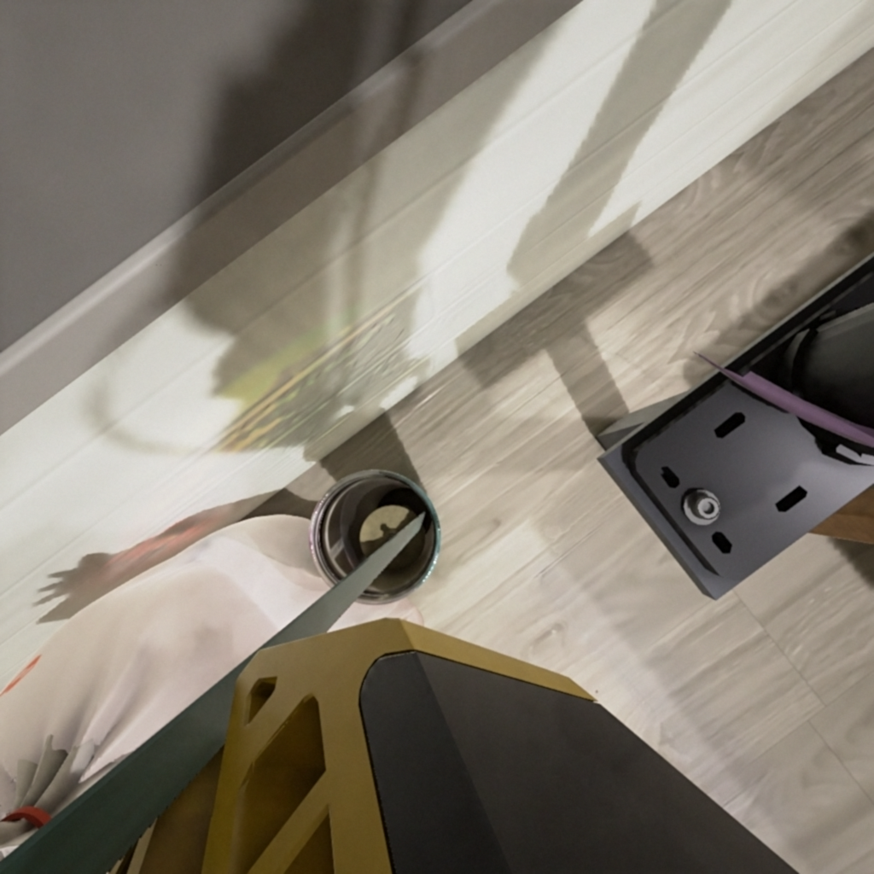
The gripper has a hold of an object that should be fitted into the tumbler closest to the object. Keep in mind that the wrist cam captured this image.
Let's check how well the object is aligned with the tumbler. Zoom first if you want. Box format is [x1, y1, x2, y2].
[150, 350, 550, 750]
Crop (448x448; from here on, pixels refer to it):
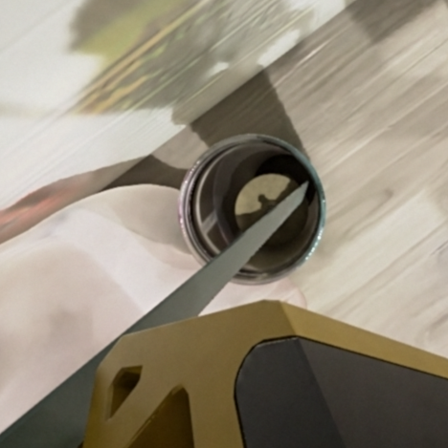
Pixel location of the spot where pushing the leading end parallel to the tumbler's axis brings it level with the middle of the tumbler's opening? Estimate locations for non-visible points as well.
[306, 188]
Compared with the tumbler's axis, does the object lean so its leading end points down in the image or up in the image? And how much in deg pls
0°
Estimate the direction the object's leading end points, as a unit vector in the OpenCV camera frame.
[0.07, 0.08, 0.99]
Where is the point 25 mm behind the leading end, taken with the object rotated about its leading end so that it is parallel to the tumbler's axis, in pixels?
[301, 193]
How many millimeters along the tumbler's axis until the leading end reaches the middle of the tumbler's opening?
Can't tell exactly from nearly end-on: probably 0 to 31 mm. A side view would help.
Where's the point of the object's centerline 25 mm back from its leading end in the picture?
[300, 193]
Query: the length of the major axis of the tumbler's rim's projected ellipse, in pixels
144
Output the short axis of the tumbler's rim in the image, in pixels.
140
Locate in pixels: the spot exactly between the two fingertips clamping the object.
[118, 400]
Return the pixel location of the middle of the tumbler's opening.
[250, 209]
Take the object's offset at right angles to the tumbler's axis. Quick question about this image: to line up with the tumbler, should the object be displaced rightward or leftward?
It should be displaced leftward.
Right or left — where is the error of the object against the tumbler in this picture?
Right
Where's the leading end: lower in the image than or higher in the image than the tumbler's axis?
higher
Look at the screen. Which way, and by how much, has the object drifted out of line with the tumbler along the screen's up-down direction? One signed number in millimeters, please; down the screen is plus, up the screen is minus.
-12.7 mm
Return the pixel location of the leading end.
[305, 189]
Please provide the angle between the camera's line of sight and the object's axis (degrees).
8
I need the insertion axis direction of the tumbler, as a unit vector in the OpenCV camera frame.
[0.06, 0.08, 0.99]
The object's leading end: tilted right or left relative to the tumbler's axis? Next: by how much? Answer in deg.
1° right
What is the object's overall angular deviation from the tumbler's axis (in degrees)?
1
